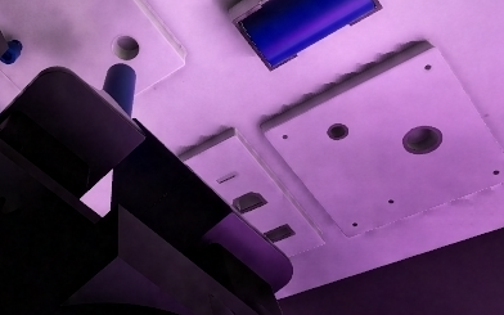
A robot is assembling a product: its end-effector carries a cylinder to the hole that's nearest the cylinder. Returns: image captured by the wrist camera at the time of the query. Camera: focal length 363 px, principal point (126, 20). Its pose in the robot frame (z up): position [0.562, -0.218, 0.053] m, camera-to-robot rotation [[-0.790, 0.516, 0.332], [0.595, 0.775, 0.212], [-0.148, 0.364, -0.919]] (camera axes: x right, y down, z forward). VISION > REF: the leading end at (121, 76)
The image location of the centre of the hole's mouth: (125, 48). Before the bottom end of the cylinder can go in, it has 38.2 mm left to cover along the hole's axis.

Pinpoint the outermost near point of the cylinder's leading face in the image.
(125, 63)

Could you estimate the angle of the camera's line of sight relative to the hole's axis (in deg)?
27 degrees

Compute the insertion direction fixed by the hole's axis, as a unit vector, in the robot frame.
[0.00, 0.00, -1.00]

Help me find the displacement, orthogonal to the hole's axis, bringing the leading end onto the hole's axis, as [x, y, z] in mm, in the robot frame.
[4.3, -0.2, 0.0]

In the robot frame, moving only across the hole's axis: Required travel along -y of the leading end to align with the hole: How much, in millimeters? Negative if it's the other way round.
+0.2

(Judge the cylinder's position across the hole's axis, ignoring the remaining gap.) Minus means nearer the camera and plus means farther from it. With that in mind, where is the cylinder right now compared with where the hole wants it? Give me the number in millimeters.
-3.3 mm

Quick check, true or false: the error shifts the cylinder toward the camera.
True

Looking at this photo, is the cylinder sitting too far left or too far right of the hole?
It's sitting too far right.

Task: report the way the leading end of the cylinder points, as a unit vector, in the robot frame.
[0.04, -0.04, -1.00]

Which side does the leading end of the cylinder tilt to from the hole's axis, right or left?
left

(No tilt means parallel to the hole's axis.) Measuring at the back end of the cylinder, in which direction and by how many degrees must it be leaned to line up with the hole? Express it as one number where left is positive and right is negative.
+3°
